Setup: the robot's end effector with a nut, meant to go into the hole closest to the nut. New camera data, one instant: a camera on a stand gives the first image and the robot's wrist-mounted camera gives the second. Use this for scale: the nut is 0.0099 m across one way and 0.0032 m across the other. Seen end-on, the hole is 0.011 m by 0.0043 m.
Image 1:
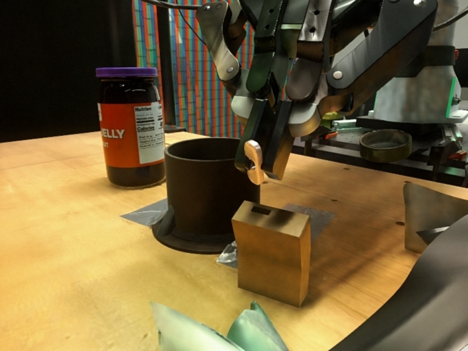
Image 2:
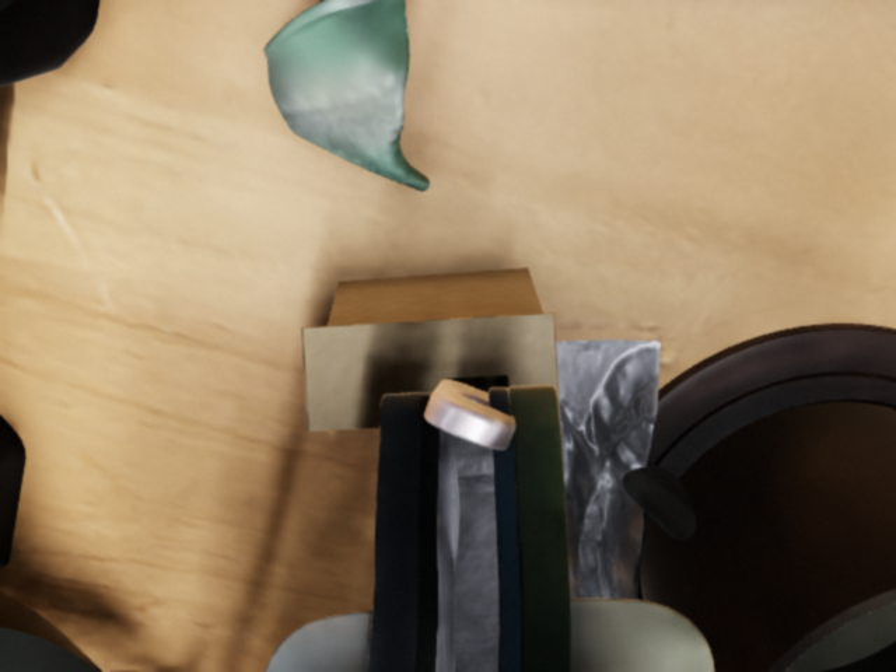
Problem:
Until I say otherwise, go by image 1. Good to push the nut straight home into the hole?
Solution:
Not yet. Roll the nut 25° anticlockwise, as seen from its rear end. Then slide it straight in.

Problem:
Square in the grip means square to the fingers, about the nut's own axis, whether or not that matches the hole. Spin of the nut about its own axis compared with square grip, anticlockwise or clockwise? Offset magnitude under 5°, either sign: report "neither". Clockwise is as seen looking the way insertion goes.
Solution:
Clockwise
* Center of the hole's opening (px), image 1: [260, 210]
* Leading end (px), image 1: [256, 182]
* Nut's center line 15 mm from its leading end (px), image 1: [253, 158]
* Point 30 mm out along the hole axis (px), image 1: [254, 166]
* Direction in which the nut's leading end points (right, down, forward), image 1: [0.12, 0.80, 0.59]
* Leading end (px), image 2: [474, 400]
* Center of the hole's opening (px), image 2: [474, 391]
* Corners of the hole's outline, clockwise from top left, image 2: [437, 379], [509, 375], [511, 403], [439, 407]
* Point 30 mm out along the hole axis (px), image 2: [472, 411]
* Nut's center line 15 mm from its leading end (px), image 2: [471, 414]
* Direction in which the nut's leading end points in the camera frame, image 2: [0.05, -0.04, 1.00]
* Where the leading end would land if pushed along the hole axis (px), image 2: [475, 388]
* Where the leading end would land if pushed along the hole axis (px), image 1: [260, 211]
